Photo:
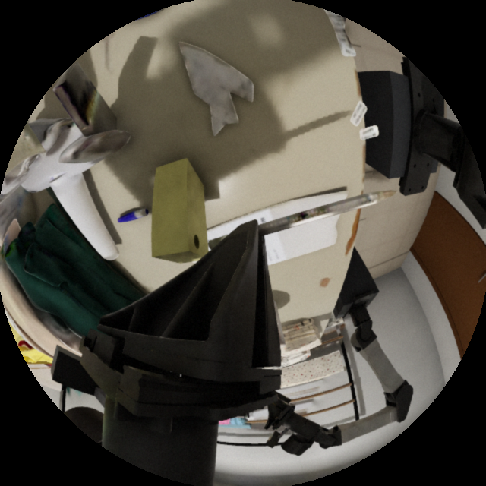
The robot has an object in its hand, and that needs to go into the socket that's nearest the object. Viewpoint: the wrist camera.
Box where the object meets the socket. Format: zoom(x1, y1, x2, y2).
zoom(170, 200, 270, 300)
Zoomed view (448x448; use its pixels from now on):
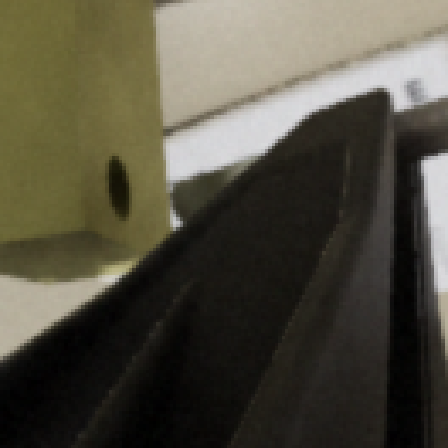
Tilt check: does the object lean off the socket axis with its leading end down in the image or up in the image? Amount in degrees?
7° down
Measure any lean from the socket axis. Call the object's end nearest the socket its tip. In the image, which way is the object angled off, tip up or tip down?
Tip down
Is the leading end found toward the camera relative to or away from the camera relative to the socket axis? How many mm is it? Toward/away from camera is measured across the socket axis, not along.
1.3 mm away
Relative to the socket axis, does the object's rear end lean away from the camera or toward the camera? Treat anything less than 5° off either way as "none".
toward
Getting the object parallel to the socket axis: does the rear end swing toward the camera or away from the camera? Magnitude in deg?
20° away
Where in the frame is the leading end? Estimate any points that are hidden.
(184,203)
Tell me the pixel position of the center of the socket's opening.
(119,188)
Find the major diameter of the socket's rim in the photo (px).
65
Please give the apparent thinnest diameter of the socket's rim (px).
21
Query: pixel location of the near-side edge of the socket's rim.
(108,189)
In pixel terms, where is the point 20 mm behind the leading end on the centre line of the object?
(296,169)
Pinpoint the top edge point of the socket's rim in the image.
(114,155)
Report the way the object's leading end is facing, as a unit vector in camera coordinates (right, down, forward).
[-0.88, 0.25, 0.40]
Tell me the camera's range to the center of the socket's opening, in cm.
12.0 cm
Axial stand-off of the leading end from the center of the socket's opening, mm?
9.8 mm
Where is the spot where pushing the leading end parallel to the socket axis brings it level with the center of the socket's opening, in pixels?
(125,213)
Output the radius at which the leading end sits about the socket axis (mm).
4.2
